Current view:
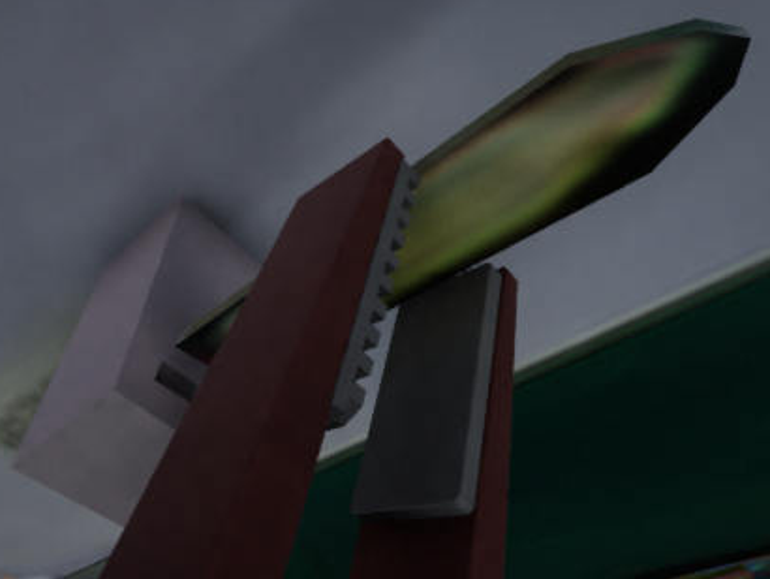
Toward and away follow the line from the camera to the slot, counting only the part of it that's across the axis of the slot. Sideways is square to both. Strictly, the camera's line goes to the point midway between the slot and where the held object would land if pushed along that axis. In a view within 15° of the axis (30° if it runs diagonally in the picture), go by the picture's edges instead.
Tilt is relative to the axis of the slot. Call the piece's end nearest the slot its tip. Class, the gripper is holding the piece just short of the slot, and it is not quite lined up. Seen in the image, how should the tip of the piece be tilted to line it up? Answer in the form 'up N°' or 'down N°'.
down 2°
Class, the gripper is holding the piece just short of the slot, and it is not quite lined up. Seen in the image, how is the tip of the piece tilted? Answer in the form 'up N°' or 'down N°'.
up 2°
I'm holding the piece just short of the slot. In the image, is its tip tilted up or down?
Up
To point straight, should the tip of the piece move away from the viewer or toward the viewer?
toward
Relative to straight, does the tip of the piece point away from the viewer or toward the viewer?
away
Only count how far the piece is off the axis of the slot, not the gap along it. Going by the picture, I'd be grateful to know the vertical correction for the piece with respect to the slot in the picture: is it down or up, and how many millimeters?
Down, 4 mm
